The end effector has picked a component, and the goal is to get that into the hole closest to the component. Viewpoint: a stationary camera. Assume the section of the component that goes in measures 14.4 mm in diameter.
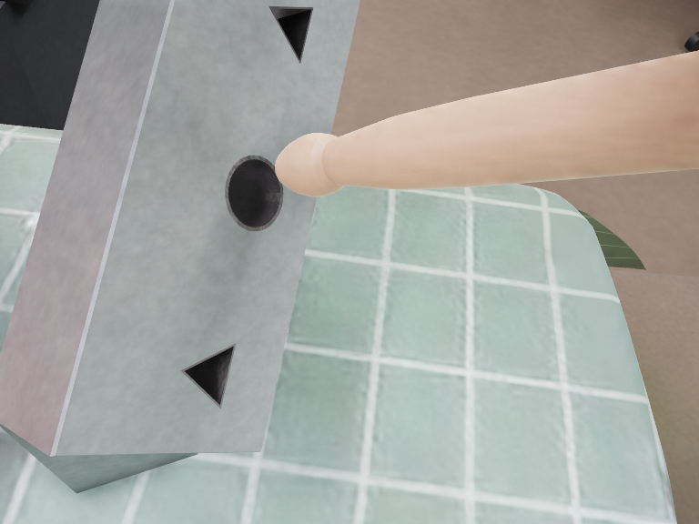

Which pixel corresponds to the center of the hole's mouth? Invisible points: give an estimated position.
[255, 193]
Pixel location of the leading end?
[285, 169]
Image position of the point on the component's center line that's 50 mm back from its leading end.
[460, 144]
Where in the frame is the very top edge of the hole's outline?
[254, 159]
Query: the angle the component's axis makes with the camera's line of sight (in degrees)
40°
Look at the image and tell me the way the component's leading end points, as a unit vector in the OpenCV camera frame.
[-0.71, -0.02, 0.70]
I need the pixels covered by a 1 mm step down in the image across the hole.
3.9
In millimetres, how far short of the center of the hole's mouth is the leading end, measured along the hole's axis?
12.9 mm
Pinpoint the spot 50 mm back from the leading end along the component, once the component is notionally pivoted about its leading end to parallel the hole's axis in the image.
[470, 163]
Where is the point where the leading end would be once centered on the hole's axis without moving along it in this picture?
[290, 193]
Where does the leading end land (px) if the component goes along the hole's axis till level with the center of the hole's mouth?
[250, 170]
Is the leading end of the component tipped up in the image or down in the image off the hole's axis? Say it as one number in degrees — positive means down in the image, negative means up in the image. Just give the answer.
4
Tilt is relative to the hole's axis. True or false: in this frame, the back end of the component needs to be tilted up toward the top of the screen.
False
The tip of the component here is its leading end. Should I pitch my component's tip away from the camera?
No.
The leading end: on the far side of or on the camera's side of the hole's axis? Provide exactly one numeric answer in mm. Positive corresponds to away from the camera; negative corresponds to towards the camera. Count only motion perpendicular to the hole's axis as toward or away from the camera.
-1.3
